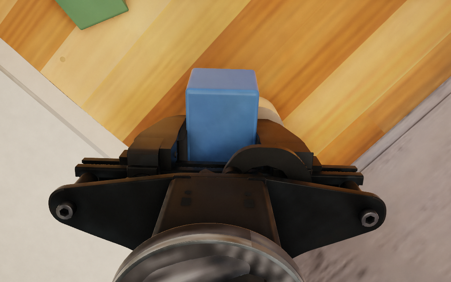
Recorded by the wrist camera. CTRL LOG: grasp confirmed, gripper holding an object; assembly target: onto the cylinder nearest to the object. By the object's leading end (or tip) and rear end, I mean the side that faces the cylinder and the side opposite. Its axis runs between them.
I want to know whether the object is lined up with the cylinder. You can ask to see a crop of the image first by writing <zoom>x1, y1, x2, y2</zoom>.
<zoom>130, 50, 320, 240</zoom>
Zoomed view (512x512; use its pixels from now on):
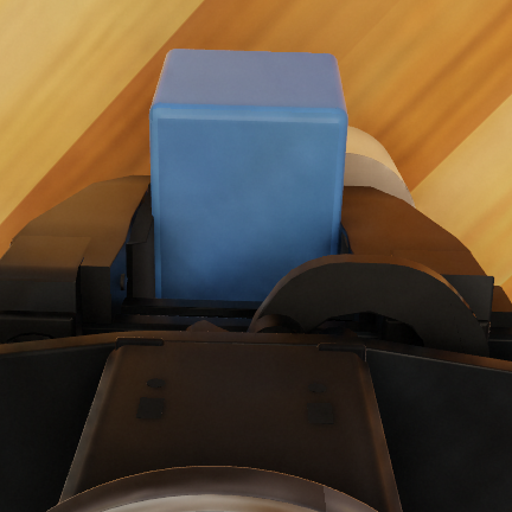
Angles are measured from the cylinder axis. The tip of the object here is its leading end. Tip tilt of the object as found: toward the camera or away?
As found, the tip is tilted 9.6° toward the camera.
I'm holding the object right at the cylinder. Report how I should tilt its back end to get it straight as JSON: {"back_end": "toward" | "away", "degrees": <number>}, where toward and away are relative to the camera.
{"back_end": "toward", "degrees": 9.6}
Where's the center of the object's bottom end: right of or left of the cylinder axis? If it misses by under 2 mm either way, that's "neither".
left
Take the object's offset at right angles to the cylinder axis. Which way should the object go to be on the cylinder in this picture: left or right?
right
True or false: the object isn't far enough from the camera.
True
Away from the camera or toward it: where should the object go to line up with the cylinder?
Away from it
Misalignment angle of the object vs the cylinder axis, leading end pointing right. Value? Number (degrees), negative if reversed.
0.7
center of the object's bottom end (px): [247, 211]
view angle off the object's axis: 24.7°
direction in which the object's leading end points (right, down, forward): [0.01, -0.45, 0.89]
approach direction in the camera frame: [0.01, -0.29, 0.96]
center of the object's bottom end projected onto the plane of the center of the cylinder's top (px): [248, 203]
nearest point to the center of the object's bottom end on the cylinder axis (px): [343, 236]
